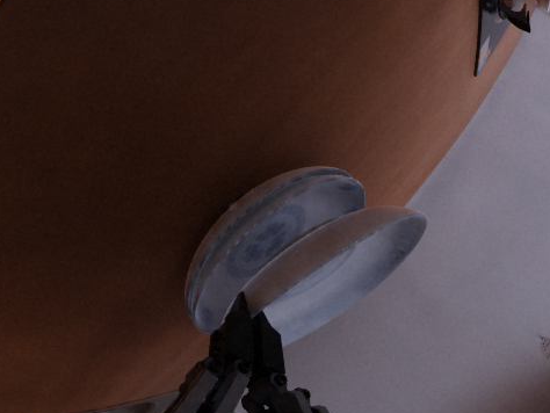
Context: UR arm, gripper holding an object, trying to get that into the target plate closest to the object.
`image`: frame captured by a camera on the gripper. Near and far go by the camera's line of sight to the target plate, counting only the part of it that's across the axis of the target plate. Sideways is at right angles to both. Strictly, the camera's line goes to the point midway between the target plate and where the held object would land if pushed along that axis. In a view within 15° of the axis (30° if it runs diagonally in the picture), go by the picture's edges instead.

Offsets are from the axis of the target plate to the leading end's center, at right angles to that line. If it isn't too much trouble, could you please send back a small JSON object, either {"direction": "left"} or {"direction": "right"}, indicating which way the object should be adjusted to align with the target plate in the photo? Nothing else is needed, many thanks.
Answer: {"direction": "left"}

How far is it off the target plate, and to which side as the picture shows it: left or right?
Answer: 14 mm to the right

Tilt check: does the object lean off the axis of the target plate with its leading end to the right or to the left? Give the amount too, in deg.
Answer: 8° right

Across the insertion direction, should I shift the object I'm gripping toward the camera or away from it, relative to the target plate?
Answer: I should shift it away from the camera.

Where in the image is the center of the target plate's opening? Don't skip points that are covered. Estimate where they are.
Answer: (289, 268)

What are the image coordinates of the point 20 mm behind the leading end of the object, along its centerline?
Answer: (319, 283)

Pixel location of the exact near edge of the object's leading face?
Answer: (289, 241)

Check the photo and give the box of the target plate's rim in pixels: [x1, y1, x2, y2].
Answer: [196, 180, 364, 333]

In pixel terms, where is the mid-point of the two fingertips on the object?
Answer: (246, 292)

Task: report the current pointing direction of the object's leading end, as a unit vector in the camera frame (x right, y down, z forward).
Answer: [-0.43, -0.75, 0.51]

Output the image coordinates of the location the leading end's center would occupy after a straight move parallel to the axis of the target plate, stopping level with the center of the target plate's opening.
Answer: (297, 254)

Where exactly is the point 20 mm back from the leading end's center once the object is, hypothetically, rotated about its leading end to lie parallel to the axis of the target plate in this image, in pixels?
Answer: (322, 281)
